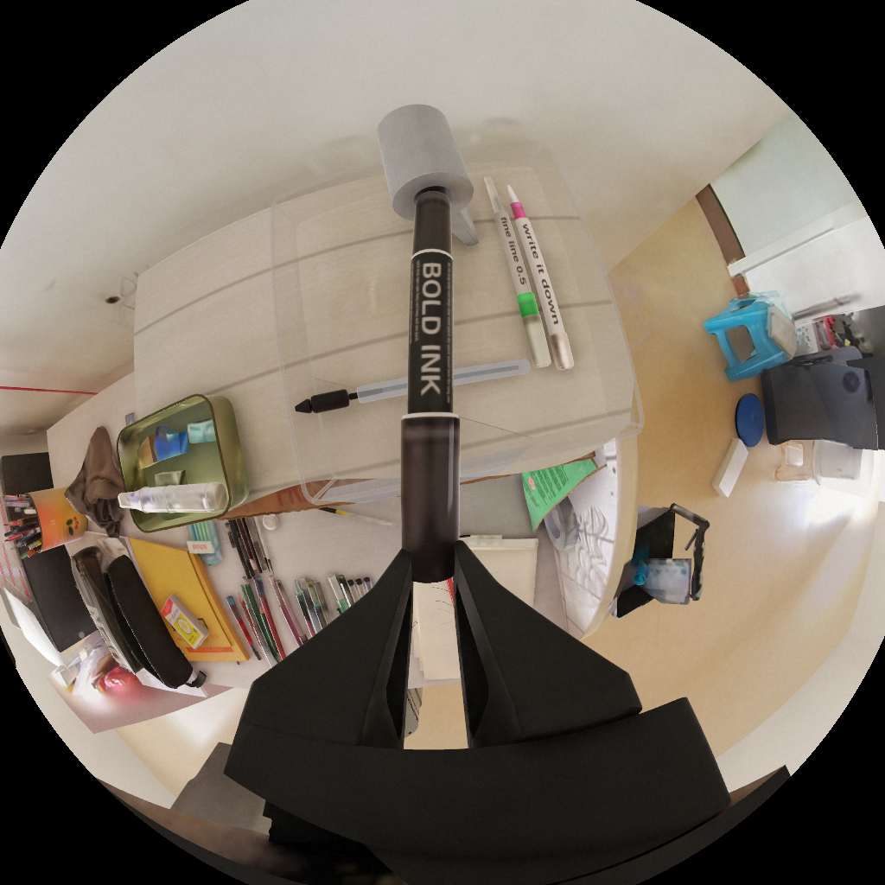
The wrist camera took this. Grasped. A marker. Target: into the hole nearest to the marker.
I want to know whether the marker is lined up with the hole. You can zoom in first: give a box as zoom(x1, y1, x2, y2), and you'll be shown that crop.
zoom(350, 120, 570, 340)
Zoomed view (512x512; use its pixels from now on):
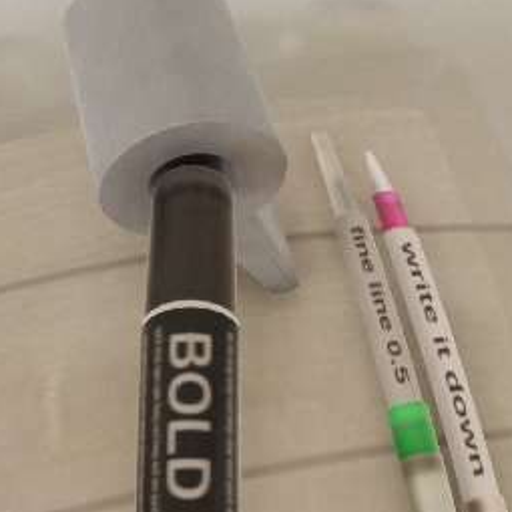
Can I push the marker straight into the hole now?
Not yet. Tilt the marker's rear end 11° right and 5° away from the camera, pivoting on its leading end. Move the marker 0.57 cm away from the camera. Then slide it straight in.
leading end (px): x=194, y=184
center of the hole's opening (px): x=194, y=184
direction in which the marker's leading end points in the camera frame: [0.00, -1.00, 0.02]
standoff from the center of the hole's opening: 0.46 cm
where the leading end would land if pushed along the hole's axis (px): x=189, y=166
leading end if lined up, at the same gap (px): x=199, y=201
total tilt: 13°
